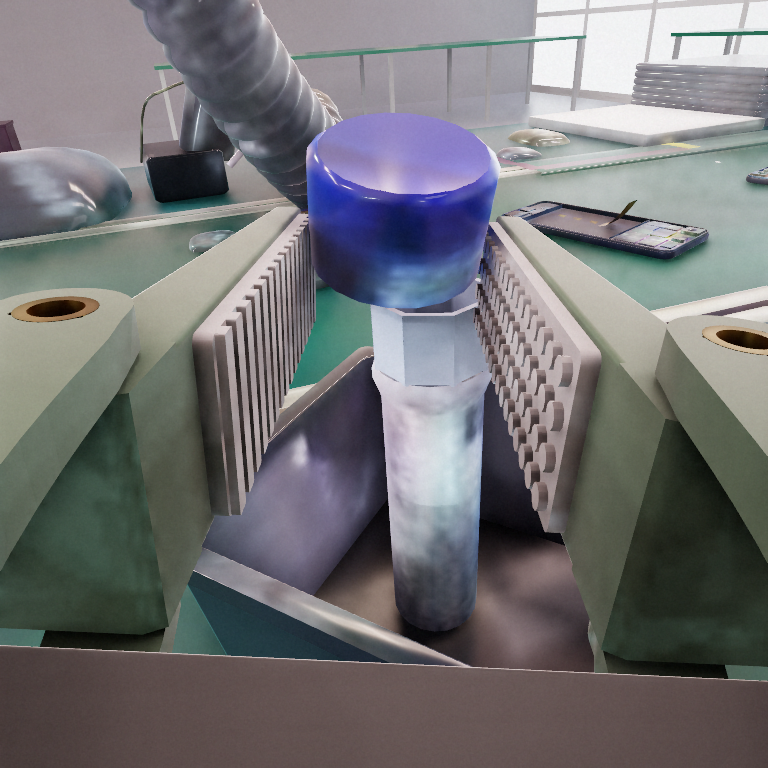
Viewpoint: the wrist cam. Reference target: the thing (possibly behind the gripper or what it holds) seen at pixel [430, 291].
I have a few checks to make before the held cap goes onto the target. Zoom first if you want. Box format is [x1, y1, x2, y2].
[220, 100, 610, 490]
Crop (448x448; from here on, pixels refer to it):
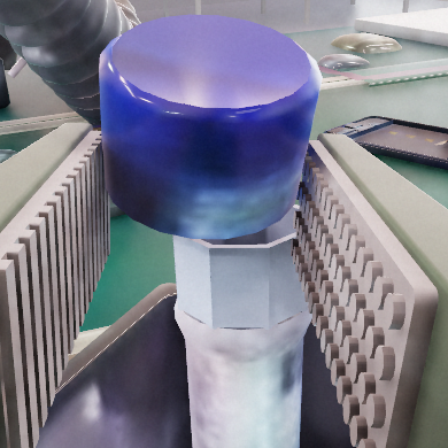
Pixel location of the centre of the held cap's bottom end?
(201, 176)
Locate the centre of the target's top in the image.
(242, 219)
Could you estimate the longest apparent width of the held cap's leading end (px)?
195 px
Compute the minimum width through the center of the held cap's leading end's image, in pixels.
114 px
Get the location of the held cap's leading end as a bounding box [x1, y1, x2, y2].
[103, 124, 298, 239]
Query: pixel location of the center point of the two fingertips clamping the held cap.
(201, 199)
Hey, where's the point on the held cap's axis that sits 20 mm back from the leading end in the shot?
(210, 67)
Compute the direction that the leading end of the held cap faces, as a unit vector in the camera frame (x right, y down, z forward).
[-0.06, 0.68, 0.73]
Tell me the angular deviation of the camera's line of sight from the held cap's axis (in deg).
55°
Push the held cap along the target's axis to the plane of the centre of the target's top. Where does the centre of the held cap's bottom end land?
(204, 248)
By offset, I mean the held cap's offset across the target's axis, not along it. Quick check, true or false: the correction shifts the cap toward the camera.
False
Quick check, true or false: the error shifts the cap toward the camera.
True
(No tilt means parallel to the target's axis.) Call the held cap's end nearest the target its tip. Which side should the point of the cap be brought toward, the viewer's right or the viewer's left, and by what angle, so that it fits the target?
The viewer's right, 7°
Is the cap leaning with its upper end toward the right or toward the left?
Its upper end is leaning toward the right.
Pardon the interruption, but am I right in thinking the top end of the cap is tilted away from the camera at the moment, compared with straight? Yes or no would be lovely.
No
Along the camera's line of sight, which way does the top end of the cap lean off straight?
Toward the camera
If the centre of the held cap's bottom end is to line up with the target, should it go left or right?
right
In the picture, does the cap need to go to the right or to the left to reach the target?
It needs to go to the right.
